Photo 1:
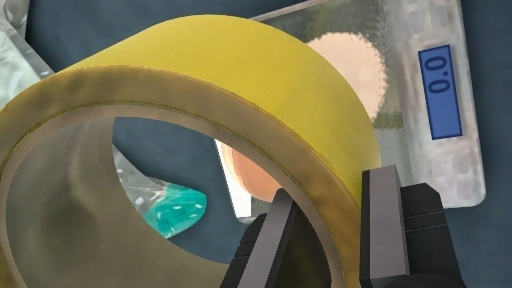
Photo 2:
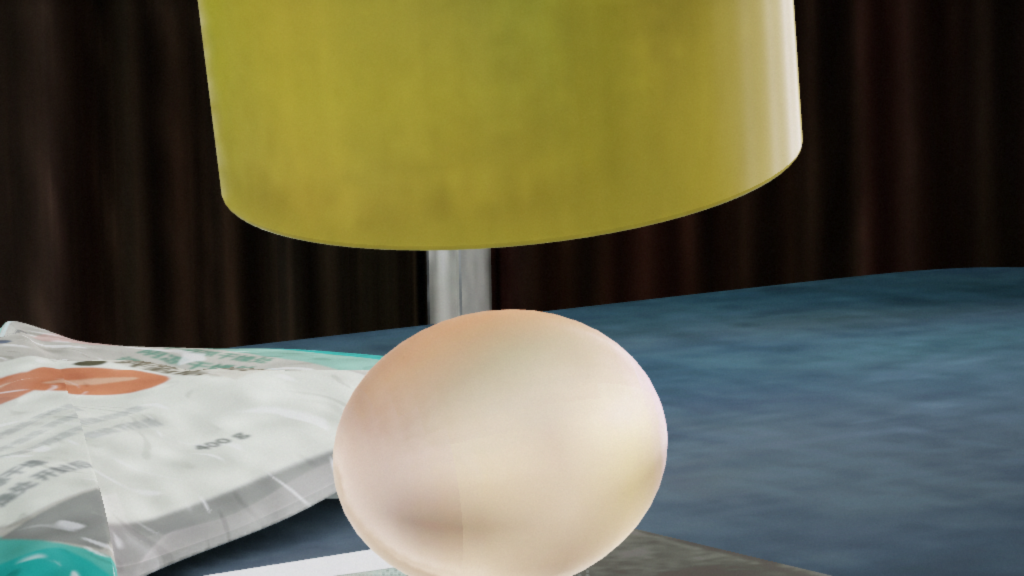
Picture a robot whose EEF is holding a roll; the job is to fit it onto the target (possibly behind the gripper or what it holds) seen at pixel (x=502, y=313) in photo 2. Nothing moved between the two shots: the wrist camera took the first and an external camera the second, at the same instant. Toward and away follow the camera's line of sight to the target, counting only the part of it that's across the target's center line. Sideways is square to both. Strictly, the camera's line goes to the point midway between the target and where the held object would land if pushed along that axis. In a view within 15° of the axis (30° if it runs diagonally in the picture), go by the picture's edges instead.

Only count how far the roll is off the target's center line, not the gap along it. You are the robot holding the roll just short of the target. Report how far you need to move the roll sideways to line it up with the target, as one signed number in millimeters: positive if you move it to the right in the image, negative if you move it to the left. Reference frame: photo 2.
-2.5 mm
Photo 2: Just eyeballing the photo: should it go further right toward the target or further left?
It should go further left.
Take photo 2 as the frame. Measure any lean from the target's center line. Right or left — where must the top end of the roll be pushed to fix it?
It must be pushed to the right.
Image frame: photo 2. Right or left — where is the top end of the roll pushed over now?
It is pushed over to the left.
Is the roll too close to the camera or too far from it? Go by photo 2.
Too far
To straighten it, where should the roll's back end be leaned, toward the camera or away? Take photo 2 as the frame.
It should be leaned away from the camera.
